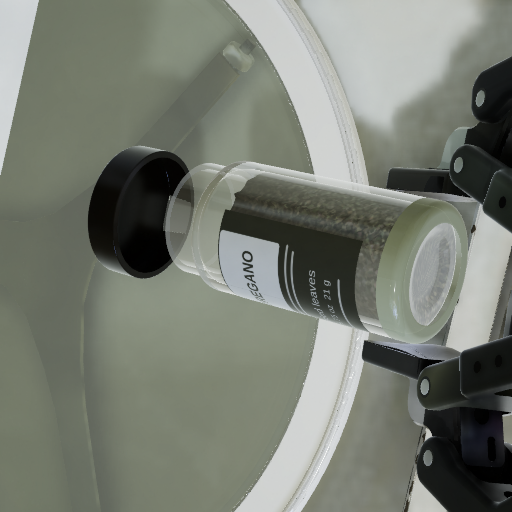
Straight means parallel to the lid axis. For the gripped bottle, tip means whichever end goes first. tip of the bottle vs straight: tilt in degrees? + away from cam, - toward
+3°

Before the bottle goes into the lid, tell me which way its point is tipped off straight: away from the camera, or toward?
Away

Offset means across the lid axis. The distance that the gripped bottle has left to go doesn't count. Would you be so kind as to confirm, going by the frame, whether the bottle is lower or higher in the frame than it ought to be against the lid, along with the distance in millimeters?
Higher, 2.9 mm

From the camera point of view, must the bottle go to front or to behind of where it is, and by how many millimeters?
To front, 0.9 mm

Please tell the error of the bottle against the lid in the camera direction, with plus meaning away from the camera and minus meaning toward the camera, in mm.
+0.9 mm
